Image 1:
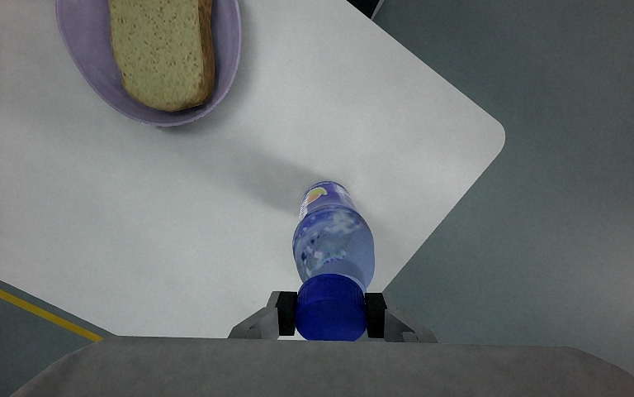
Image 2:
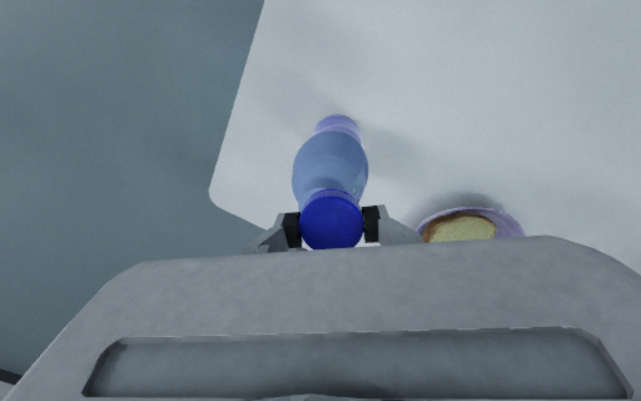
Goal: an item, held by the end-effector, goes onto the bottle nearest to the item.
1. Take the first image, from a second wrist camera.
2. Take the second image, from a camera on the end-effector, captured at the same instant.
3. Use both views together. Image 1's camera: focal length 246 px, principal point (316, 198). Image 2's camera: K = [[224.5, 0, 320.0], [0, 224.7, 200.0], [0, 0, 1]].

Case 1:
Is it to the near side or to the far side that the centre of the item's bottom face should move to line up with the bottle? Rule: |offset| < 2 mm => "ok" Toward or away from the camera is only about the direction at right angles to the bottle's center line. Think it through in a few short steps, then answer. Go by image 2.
Image 2: leading end at (331, 216), bottle at (322, 210)
Image 1: leading end at (330, 298), bottle at (340, 297)
Let g be the gap along the axis, d the offset away from image 2's camera, and s the offset to the right in image 2
s ≈ 6.9 mm
In image 2 it looks 3.1 mm out along the axis: 0.52 g + 0.85 d - 0.04 s = 3.1
In image 1 it looks -0.2 mm out along the axis: 0.61 g - 0.74 d - 0.28 s = -0.2
Solving: g = 4.4 mm, d = 1.3 mm
=> ok

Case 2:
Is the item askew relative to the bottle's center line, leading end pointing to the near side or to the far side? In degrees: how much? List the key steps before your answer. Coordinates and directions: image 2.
If it were straight, the item would be seen about 32° from end-on
It's seen about 22° from end-on
Its rear end leans 32 - 22 = 10° to the near side, so its leading end points to the far side
=> 10 deg to the far side
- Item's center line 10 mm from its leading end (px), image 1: (330, 312)
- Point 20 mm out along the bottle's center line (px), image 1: (343, 321)
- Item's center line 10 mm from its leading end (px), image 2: (331, 222)
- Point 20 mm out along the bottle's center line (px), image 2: (319, 226)
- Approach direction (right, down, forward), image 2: [0.11, -0.47, 0.88]
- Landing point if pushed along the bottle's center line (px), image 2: (332, 213)
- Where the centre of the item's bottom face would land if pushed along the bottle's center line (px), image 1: (330, 294)
